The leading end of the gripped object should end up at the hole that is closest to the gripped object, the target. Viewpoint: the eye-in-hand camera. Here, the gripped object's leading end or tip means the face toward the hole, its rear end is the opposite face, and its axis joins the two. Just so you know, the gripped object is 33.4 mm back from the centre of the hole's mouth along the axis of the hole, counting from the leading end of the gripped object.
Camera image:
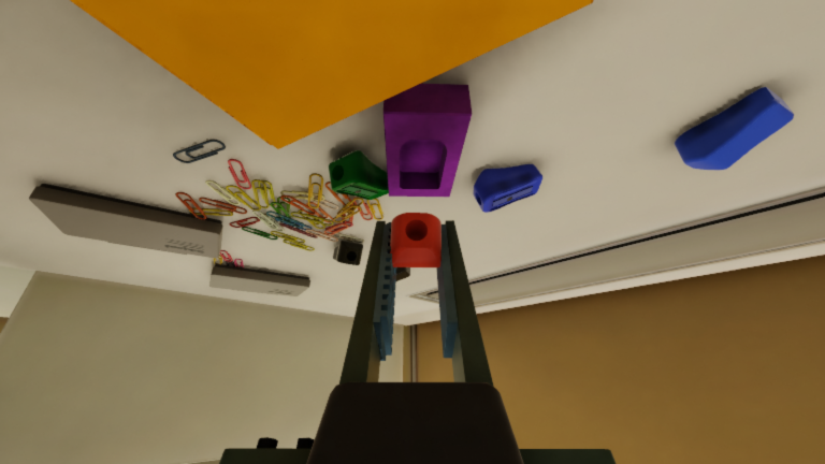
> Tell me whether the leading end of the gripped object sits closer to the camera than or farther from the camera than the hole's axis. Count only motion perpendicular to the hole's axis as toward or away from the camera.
Closer

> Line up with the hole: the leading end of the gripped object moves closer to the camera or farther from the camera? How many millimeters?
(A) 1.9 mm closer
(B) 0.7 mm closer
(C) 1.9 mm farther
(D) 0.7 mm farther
C

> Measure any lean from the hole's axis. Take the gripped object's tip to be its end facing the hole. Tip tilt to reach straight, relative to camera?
7° away from the camera.

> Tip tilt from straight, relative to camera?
7° toward the camera.

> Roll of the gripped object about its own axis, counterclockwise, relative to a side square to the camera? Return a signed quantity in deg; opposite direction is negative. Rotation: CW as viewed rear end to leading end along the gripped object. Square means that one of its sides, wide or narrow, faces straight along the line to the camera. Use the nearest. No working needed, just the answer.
-1
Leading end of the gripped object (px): [415, 228]
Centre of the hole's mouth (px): [421, 167]
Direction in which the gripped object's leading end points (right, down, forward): [0.02, -0.95, 0.33]
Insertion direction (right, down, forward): [-0.01, -0.90, 0.44]
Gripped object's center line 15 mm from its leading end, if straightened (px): [416, 262]
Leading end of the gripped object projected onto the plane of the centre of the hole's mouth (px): [415, 165]
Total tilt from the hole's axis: 7°
